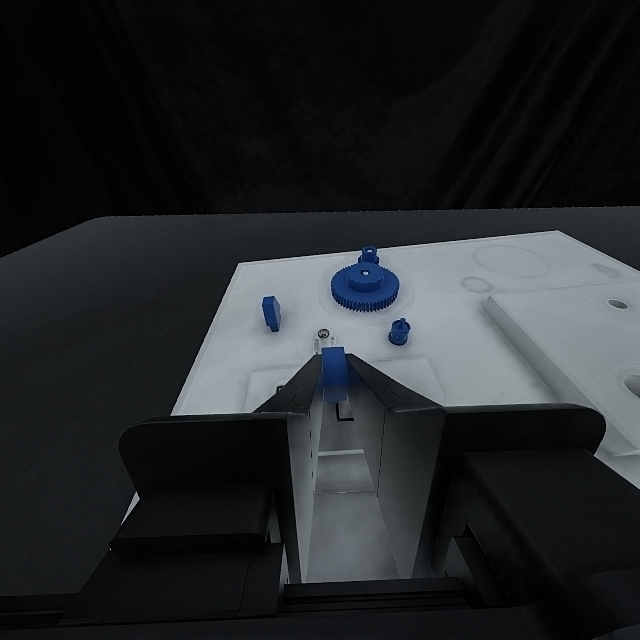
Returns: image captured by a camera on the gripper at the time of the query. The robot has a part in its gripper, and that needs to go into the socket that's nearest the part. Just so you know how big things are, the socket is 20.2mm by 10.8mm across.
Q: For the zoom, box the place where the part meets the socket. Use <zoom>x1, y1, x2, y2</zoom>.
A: <zoom>280, 340, 380, 440</zoom>
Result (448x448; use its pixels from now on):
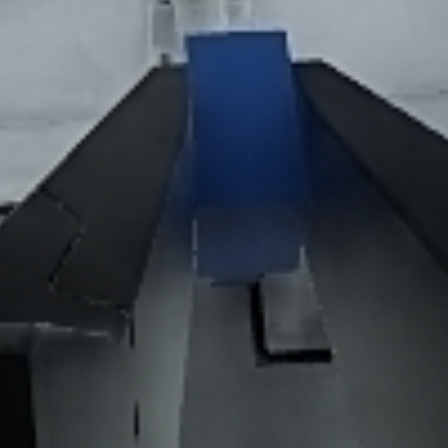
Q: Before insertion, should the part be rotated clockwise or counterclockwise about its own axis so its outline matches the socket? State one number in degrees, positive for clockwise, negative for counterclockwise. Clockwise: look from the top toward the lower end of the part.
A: 1
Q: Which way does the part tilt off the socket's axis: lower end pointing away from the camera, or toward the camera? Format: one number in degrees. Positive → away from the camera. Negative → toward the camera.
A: 1
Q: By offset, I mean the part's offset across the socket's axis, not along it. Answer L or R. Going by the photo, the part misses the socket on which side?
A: L
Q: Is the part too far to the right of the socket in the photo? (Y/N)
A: N
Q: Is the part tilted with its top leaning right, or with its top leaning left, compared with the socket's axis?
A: Right
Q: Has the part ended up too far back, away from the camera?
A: Yes
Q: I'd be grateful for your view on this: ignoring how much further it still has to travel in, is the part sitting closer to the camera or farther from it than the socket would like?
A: farther
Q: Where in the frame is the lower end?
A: (236, 219)
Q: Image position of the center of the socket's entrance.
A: (300, 267)
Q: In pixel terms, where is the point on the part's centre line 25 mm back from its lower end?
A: (243, 119)
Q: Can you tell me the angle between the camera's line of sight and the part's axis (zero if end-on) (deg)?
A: 25 degrees
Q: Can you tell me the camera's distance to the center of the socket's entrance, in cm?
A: 12.9 cm
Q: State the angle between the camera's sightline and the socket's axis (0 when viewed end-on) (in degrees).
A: 22 degrees
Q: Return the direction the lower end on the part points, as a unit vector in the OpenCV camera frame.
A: [0.01, 0.68, 0.73]
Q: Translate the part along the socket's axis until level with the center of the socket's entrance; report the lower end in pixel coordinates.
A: (238, 237)
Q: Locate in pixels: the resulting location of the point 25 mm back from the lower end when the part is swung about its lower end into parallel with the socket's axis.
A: (225, 117)
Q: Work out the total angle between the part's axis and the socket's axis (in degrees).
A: 5 degrees
